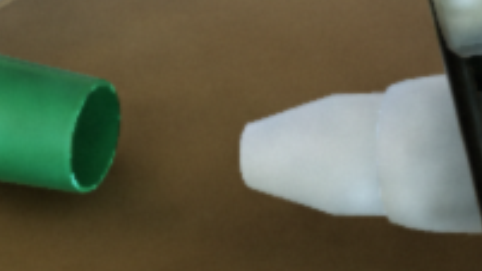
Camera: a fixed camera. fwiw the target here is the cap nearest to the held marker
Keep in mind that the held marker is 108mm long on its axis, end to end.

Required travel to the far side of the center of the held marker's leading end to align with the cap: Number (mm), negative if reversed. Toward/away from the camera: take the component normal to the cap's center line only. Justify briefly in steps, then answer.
Leading end at [250, 155], cap at [95, 137]
Gap along the axis ≈ 22.6 mm
Pushed straight in, it lands at [86, 124]
Its miss has a component of 11.0 px to the near side
Scale that way ≈ 3.07 px/mm
Offset = 11.0 / 3.07 = 3.6 mm
Final answer: +3.6

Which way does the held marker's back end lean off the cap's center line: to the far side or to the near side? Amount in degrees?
near side, 1 degree

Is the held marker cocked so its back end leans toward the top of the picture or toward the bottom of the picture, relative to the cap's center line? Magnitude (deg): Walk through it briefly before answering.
Leading end at [250, 155]
20 mm back along its center line: [426, 153]
If it were straight, that would be at [422, 188]
The difference has a component of 34.8 px toward the top of the picture
At about 8.73 px/mm, that's 34.8 / 8.73 = 4.0 mm
Its back end leans asin(4.0 / 20) = 12° that way, so its leading end points toward the bottom of the picture
Final answer: up, 12 degrees

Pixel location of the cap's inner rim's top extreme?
[106, 85]

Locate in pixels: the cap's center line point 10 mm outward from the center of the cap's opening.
[163, 150]
